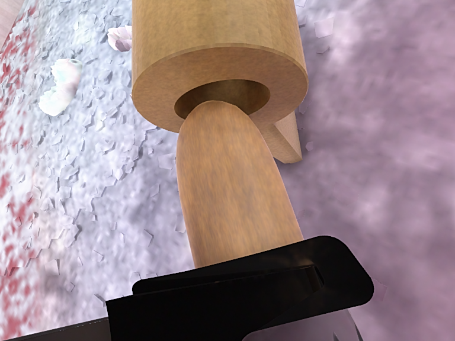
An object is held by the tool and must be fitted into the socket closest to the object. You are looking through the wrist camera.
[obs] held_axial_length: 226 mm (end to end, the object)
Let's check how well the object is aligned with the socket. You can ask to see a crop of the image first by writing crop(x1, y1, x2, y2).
crop(70, 50, 330, 310)
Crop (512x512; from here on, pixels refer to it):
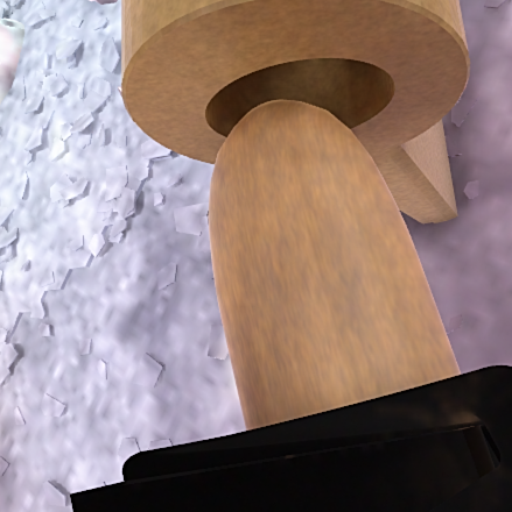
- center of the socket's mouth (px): x=298, y=107
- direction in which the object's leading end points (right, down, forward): [-0.27, -0.90, 0.34]
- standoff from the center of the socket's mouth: 1 mm
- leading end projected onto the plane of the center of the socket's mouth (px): x=266, y=105
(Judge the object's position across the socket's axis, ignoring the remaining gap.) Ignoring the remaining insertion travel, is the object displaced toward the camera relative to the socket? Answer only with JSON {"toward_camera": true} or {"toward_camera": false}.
{"toward_camera": true}
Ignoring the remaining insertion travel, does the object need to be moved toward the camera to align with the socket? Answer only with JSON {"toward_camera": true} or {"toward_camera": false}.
{"toward_camera": false}
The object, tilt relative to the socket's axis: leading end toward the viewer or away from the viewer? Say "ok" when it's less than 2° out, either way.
away
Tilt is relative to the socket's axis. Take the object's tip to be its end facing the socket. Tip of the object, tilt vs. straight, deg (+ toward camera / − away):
-5°
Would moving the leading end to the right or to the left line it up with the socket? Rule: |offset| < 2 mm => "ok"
right
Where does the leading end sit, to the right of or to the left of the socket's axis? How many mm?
5 mm left
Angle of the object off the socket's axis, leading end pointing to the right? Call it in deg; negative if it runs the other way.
-11
